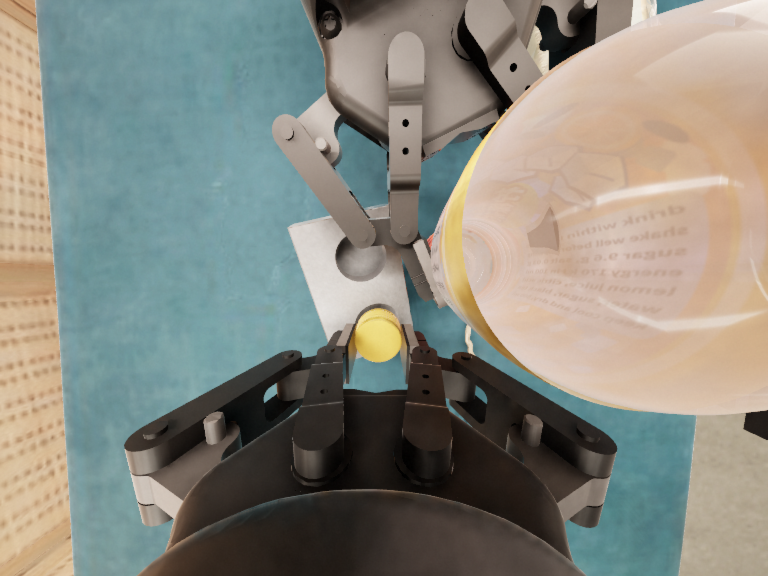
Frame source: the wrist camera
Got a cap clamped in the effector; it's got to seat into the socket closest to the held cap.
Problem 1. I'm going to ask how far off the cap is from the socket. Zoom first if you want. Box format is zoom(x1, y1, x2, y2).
zoom(330, 270, 430, 370)
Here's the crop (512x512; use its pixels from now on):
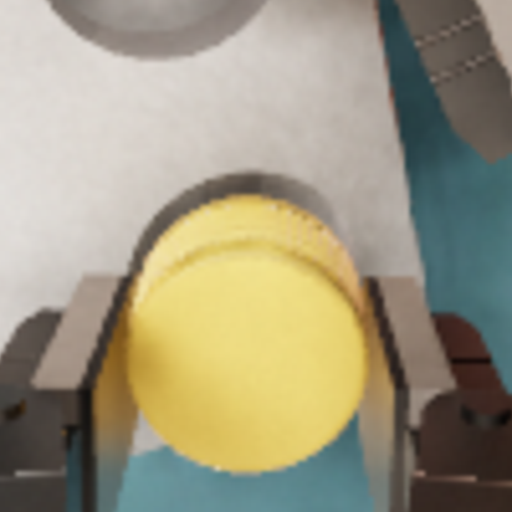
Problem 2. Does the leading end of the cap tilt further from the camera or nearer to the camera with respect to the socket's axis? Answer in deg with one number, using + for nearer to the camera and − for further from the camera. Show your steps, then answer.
If it were straight, the cap would be seen about 33° from end-on
It's seen about 20° from end-on
Its back end leans 33 - 20 = 13° nearer to the camera, so its leading end points further from the camera
Answer: -13
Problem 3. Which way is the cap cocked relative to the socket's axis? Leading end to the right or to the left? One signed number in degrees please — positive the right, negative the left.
7
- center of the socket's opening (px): (243, 277)
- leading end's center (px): (249, 304)
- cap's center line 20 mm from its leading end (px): (247, 362)
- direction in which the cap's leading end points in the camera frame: [-0.01, -0.17, 0.99]
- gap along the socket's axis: 7.7 mm
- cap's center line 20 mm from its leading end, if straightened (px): (280, 388)
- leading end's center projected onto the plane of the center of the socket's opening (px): (239, 277)
